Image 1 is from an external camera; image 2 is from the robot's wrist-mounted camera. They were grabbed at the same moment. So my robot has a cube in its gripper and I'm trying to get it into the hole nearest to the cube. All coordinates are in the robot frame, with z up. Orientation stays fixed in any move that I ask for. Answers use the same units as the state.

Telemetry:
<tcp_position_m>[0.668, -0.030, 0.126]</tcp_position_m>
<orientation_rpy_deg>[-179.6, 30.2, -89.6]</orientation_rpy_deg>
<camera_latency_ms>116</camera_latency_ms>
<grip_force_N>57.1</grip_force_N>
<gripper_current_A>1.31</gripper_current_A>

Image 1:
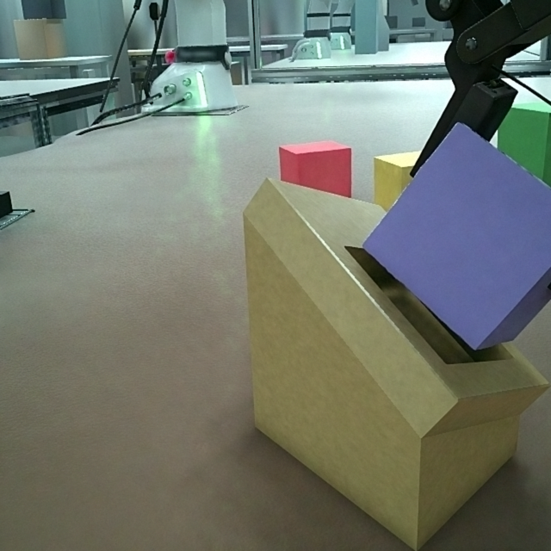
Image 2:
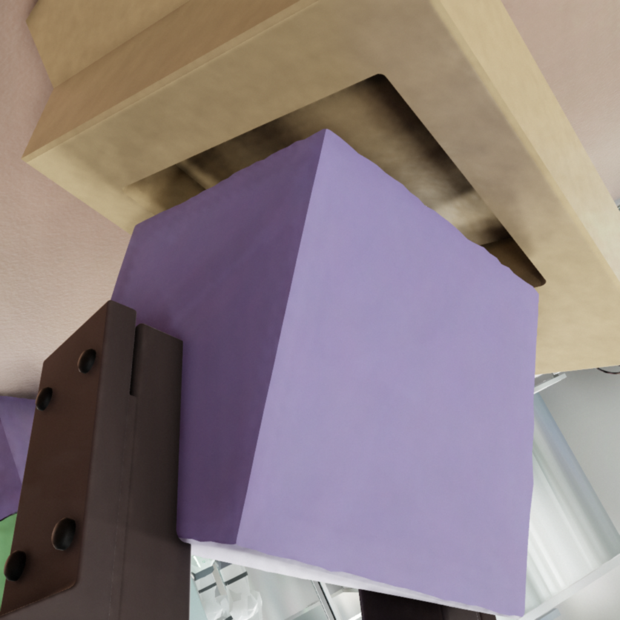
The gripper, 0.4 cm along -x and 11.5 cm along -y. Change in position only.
[-0.004, -0.115, 0.000]
